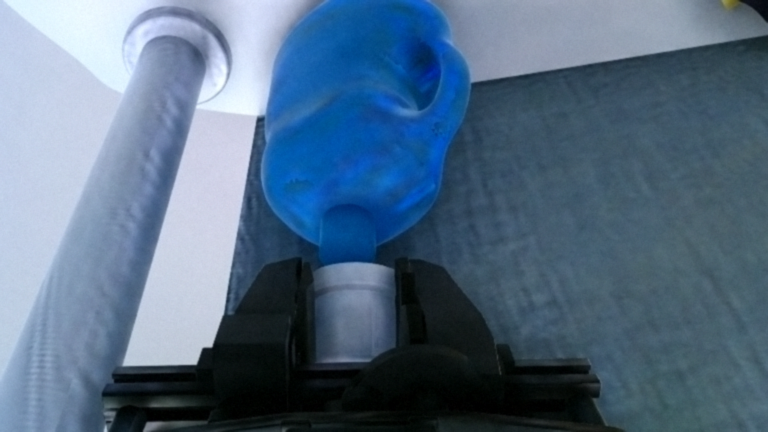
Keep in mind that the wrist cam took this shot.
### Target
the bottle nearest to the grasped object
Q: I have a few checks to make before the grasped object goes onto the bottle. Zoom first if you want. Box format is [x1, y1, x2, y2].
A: [230, 220, 410, 400]
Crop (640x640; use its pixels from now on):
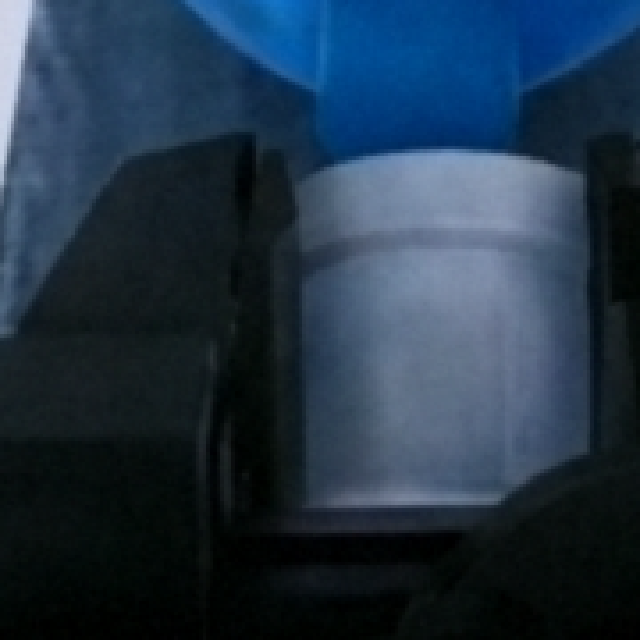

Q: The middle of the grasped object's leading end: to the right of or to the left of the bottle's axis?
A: right

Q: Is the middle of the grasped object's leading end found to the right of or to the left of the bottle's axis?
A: right

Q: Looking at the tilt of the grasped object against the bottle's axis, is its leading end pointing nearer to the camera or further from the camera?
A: nearer

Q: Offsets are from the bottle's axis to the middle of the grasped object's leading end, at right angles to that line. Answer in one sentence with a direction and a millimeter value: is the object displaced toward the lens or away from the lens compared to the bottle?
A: It is displaced 1.5 mm away from the lens.

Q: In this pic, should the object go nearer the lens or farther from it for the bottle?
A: Nearer

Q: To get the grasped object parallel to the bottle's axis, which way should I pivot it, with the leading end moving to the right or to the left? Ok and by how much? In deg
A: right, 1°
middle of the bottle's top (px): (416, 123)
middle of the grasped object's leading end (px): (447, 212)
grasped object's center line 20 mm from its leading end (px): (445, 475)
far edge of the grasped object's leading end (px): (444, 270)
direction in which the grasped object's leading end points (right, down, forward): [-0.01, -0.90, 0.44]
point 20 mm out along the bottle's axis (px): (411, 327)
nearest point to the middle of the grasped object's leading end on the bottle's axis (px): (414, 198)
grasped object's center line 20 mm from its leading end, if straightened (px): (443, 428)
